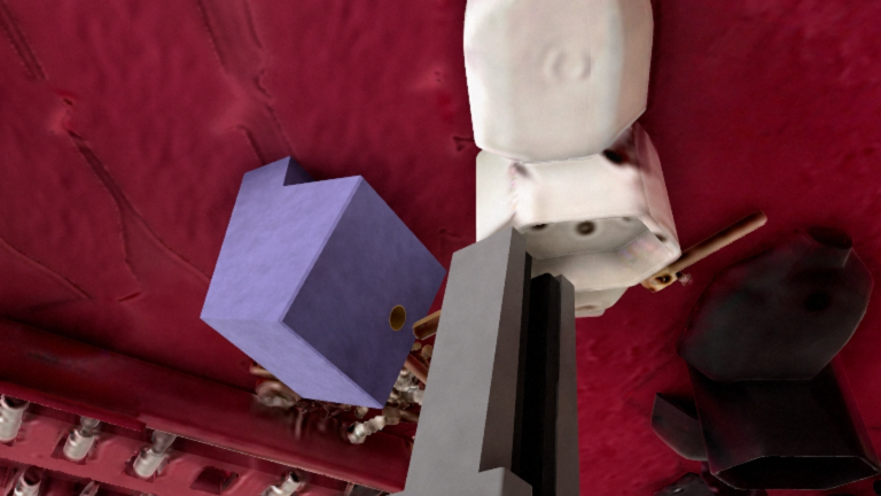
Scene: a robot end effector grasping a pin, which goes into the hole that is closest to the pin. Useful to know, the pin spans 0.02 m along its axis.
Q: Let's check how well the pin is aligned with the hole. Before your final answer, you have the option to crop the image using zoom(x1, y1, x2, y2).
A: zoom(320, 270, 440, 390)
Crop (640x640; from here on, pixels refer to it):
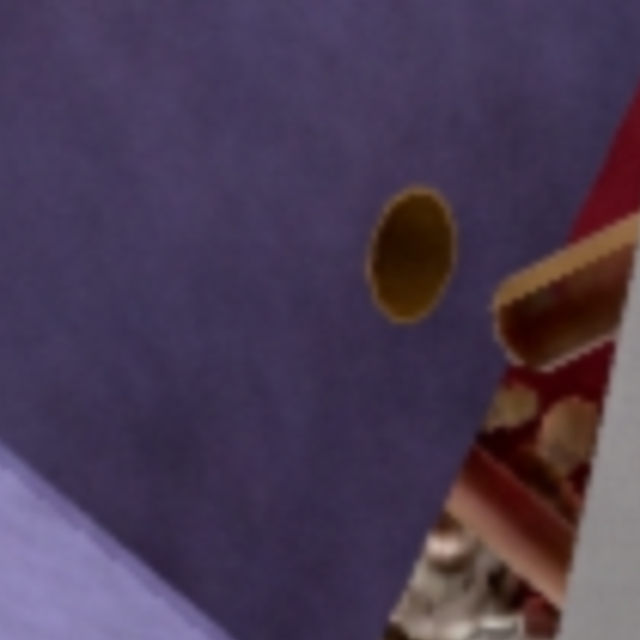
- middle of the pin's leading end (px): [508, 333]
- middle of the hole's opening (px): [412, 255]
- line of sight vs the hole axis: 45.9°
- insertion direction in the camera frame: [-0.75, 0.04, 0.65]
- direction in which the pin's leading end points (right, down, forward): [-0.82, 0.42, 0.38]
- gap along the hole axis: 6.9 mm
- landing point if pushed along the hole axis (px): [370, 326]
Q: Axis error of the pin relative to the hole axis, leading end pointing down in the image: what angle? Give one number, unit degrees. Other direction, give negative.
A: 24.6
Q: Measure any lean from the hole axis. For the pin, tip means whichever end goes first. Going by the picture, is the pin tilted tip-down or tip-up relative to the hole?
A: tip-down
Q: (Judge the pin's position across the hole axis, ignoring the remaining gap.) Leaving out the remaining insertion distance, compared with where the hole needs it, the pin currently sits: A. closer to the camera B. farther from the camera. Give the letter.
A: A
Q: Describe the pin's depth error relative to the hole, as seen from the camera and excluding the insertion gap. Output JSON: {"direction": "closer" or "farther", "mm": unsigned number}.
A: {"direction": "closer", "mm": 2.0}
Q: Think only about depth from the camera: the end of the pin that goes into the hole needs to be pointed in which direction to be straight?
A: Away from the camera
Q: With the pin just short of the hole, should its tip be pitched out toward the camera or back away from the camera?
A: Back away from the camera
